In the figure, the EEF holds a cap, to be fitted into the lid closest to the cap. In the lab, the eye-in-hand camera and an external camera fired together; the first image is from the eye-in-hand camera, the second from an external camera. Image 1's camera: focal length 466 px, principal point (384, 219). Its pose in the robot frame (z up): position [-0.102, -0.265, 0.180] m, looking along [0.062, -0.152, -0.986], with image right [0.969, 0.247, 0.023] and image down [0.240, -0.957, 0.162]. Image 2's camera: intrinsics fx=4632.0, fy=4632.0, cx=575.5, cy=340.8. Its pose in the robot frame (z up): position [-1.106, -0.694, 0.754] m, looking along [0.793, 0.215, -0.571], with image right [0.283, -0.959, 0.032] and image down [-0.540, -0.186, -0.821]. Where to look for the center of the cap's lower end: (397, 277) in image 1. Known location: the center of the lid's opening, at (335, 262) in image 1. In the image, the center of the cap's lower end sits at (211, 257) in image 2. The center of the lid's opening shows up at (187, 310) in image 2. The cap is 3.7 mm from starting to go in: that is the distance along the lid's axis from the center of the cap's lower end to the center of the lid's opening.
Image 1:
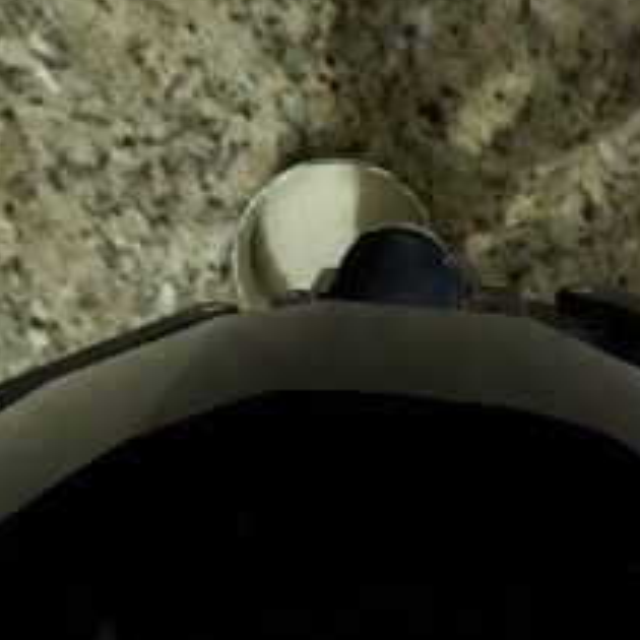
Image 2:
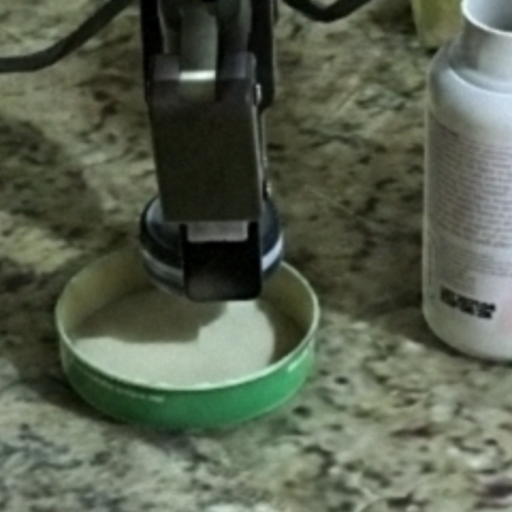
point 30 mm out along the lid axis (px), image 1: (327, 288)
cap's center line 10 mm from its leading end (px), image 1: (396, 285)
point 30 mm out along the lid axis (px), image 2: (185, 221)
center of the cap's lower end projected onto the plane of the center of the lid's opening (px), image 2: (212, 268)
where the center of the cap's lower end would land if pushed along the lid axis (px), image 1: (396, 274)
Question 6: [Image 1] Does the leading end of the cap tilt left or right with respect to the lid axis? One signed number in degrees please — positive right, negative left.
4
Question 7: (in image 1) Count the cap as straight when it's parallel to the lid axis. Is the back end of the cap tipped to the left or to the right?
left
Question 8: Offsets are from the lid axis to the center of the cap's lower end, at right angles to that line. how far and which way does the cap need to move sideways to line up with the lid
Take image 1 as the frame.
22.0 mm left
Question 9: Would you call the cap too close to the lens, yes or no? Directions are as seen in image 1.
No
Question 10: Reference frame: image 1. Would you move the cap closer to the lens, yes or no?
Yes
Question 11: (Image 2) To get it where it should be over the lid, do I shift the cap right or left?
left
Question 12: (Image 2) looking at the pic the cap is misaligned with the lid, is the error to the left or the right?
to the right
